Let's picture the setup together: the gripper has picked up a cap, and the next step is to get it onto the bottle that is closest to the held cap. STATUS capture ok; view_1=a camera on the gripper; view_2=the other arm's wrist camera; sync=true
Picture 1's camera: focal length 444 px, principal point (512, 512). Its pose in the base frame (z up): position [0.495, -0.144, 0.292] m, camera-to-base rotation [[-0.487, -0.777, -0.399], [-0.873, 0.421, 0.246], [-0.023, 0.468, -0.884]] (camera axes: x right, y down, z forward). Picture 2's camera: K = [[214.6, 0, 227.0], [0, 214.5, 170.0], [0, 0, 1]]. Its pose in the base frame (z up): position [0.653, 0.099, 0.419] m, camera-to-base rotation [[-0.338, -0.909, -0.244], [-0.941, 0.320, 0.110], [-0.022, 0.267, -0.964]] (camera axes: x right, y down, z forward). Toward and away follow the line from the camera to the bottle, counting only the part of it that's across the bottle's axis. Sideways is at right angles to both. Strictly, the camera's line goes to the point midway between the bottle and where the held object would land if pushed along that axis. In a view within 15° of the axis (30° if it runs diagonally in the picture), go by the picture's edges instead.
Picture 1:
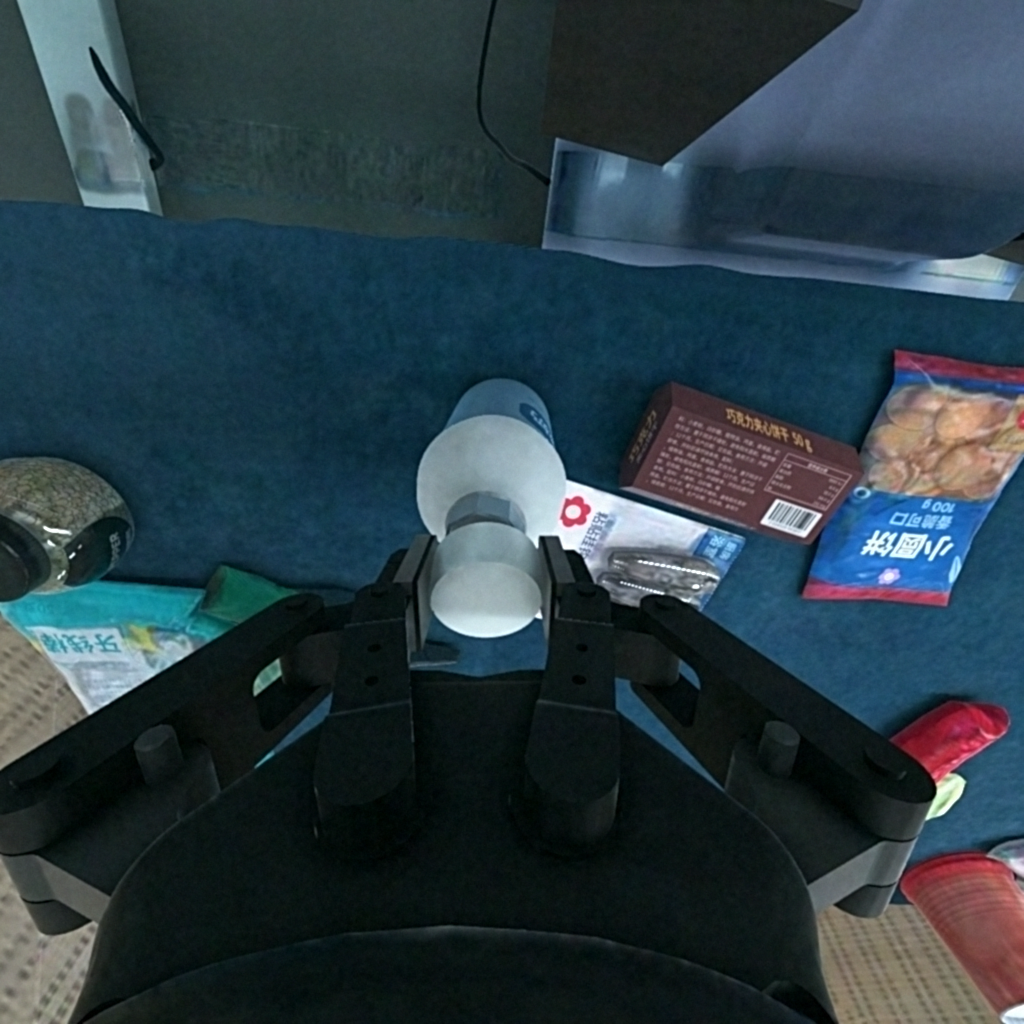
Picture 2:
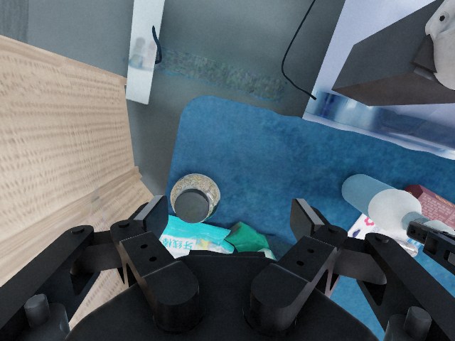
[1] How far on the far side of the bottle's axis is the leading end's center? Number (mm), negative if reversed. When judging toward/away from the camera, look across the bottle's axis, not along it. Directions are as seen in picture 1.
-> -0.5

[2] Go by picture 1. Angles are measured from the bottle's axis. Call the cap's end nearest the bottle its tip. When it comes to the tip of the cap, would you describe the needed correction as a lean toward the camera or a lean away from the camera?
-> Away

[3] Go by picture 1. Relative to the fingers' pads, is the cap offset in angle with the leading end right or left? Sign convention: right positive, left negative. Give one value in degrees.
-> -1

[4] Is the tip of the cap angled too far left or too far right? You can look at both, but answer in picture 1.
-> Too far left

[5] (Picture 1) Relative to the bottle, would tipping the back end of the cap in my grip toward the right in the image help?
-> No
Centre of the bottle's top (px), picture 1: (482, 547)
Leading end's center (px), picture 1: (487, 563)
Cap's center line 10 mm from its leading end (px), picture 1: (486, 585)
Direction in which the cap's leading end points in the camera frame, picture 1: [-0.04, -0.60, 0.80]
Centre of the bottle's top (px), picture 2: (420, 227)
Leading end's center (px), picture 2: (429, 231)
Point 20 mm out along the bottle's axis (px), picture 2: (434, 235)
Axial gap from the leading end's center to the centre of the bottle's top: 10.4 mm
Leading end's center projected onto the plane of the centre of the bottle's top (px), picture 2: (422, 227)
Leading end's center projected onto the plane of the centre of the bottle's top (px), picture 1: (489, 547)

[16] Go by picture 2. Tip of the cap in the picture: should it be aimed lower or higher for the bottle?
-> lower

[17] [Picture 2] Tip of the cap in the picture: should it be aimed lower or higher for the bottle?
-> lower
